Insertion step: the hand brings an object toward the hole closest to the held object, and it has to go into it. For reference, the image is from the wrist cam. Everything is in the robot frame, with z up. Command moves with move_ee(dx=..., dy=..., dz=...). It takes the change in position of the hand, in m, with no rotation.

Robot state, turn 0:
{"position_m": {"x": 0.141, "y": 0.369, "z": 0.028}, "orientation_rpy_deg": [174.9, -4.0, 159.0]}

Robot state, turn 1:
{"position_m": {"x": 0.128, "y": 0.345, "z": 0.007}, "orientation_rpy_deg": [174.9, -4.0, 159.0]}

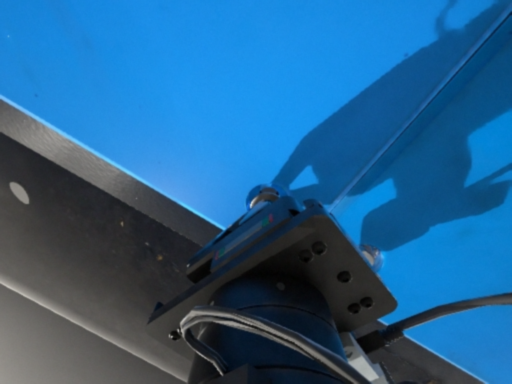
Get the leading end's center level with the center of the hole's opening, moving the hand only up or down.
move_ee(dx=0.000, dy=0.000, dz=-0.006)

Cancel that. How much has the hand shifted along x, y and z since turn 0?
{"x": -0.013, "y": -0.024, "z": -0.021}
